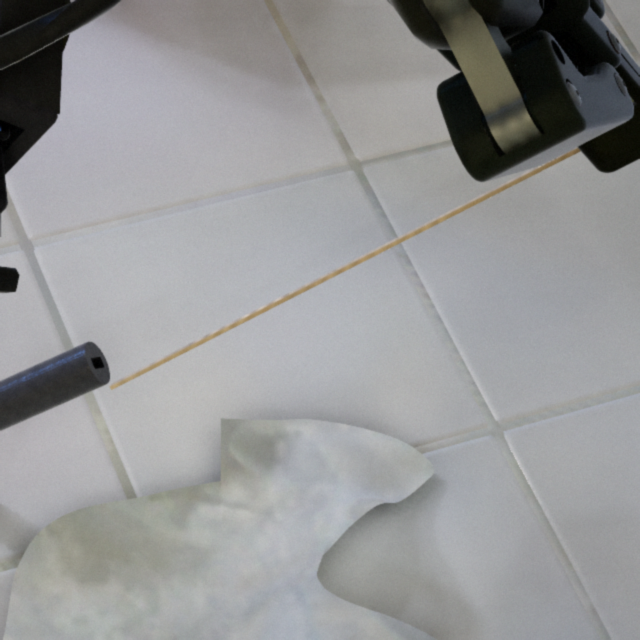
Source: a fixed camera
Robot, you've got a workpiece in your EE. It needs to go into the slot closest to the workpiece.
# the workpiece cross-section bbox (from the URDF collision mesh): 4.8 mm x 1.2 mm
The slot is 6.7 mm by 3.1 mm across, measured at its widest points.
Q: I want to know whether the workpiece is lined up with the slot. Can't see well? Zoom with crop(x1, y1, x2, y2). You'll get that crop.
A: crop(50, 320, 210, 480)
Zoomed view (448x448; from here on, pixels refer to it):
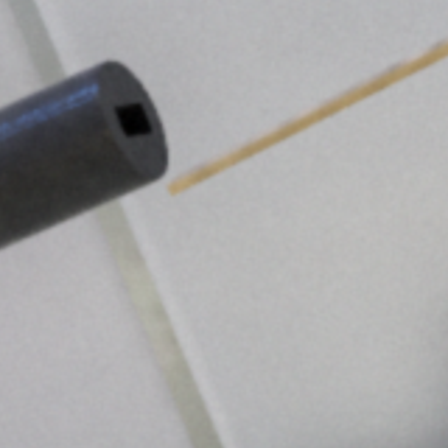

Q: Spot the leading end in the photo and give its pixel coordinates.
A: [175, 185]

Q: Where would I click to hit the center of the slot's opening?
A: [133, 119]

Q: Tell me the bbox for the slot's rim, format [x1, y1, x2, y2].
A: [113, 102, 153, 137]

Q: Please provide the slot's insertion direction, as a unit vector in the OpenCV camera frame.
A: [-0.87, 0.38, 0.31]

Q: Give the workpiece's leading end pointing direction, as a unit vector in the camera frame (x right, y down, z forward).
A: [-0.84, 0.42, 0.34]

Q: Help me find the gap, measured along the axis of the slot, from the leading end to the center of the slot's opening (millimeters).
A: 2.5

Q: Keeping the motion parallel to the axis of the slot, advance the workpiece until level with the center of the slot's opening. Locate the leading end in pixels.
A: [152, 195]

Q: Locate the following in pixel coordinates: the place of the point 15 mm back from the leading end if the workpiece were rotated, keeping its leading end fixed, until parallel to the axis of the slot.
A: [309, 126]

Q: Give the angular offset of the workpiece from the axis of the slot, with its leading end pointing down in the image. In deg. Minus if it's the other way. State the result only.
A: 3

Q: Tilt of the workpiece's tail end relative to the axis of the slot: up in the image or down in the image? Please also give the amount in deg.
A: 3° up

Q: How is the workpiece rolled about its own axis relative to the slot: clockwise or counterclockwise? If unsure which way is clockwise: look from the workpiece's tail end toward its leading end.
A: Counterclockwise

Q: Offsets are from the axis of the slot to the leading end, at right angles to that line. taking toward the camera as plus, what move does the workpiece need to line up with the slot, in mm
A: -3.1 mm

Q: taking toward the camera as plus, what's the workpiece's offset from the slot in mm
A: +3.1 mm
